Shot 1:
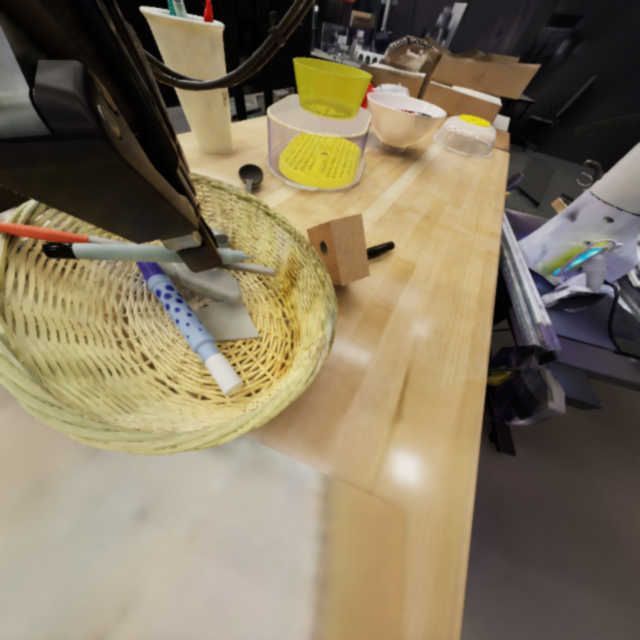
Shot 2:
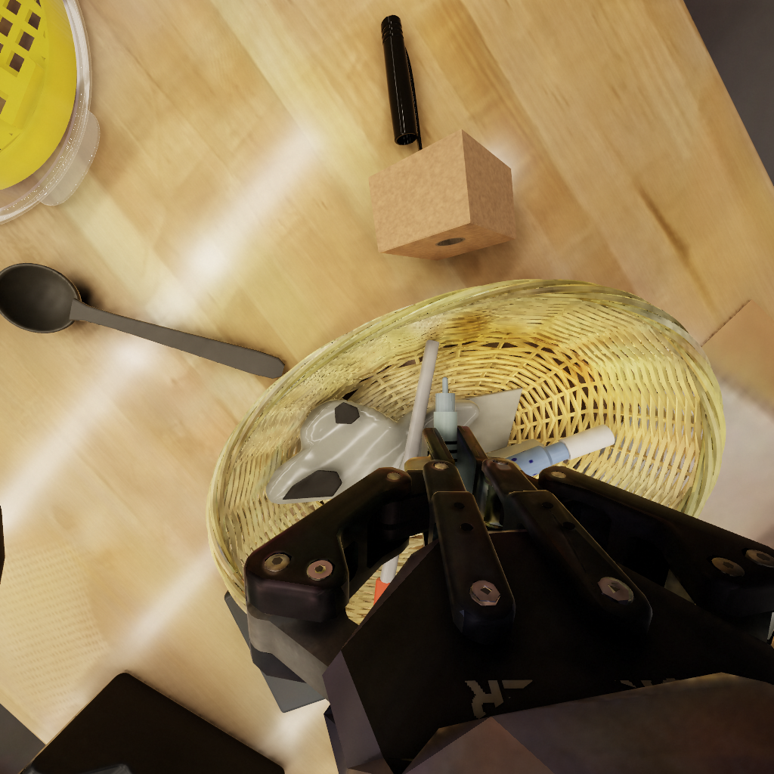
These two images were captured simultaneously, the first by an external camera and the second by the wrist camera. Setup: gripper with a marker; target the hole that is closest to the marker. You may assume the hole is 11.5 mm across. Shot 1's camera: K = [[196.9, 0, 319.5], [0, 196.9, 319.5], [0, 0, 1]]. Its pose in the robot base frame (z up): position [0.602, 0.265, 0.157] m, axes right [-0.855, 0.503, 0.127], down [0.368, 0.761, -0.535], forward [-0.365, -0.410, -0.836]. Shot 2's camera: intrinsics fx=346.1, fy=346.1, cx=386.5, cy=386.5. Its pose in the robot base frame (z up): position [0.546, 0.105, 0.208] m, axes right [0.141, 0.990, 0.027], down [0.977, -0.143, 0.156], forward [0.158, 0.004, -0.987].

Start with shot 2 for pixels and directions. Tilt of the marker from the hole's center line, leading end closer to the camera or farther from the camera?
farther

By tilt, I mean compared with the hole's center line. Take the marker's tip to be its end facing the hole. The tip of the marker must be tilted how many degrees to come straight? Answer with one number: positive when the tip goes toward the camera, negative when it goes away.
+15°

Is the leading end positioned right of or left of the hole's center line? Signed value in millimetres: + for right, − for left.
-9

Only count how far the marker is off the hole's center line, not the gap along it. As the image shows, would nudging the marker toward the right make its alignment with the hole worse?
No

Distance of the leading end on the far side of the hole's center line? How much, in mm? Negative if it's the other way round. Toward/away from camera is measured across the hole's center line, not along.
-3

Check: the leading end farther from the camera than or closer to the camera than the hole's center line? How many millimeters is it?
closer, 3 mm
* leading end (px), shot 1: [253, 257]
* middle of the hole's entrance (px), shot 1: [323, 248]
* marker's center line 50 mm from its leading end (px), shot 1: [178, 254]
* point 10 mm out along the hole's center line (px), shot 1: [314, 250]
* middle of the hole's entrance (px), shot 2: [450, 242]
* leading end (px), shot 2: [445, 376]
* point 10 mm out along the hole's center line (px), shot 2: [452, 264]
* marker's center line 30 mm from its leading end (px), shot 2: [445, 439]
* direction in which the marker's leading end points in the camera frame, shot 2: [0.00, -1.00, 0.08]
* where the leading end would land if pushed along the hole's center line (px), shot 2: [429, 244]
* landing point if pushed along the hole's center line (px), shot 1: [318, 240]
